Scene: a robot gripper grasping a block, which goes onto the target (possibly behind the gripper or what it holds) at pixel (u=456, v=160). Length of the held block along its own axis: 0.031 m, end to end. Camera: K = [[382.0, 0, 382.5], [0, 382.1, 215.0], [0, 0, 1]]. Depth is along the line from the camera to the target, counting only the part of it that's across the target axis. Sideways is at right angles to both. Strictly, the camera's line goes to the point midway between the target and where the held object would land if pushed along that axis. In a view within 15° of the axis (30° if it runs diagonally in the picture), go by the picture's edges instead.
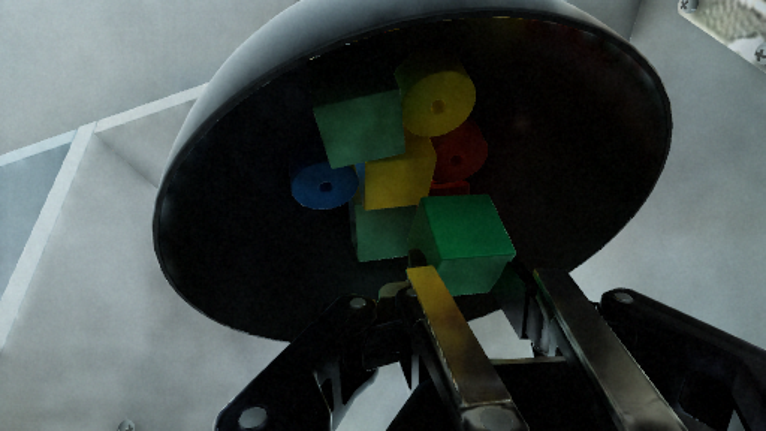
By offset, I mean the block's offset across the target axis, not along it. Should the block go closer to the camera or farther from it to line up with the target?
Closer
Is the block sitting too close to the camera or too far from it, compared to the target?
Too far
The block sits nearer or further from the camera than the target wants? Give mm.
Further, 3 mm.
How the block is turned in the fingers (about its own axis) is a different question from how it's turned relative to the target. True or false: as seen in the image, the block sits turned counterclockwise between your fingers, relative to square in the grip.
False
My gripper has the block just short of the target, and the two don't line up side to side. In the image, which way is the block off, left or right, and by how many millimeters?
Left, 15 mm
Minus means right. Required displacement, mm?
-15 mm
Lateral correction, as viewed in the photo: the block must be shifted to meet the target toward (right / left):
Right
